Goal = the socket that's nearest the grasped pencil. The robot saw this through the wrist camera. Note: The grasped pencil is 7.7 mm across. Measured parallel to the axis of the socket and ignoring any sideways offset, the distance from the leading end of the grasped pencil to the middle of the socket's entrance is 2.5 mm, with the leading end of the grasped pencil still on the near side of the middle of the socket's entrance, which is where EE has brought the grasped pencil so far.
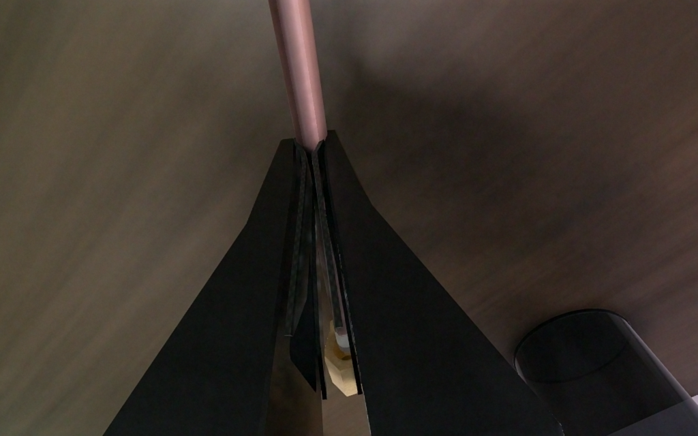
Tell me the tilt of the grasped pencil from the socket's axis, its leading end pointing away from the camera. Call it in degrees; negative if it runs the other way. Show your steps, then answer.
Leading end at [346, 345]
50 mm back along its center line: [335, 275]
If it were straight, that would be at [337, 295]
The difference has a component of 21.1 px away from the camera
At about 2.73 px/mm, that's 21.1 / 2.73 = 7.7 mm
Its back end leans asin(7.7 / 50) = 9° that way, so its leading end points towards the camera
=> -9
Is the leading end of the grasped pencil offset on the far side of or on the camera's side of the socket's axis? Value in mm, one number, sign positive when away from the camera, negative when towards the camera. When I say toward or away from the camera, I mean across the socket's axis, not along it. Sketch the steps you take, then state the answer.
Leading end at [346, 345], socket at [345, 347]
Gap along the axis ≈ 2.5 mm
Pushed straight in, it lands at [347, 347]
Its miss has a component of 0.7 px towards the camera
Scale that way ≈ 2.32 px/mm
Offset = 0.7 / 2.32 = 0.3 mm
=> -0.3
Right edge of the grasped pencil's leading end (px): [354, 344]
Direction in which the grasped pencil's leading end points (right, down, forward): [0.08, 0.69, 0.72]
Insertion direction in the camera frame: [0.06, 0.58, 0.82]
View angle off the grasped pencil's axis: 28 degrees
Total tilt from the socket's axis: 9 degrees
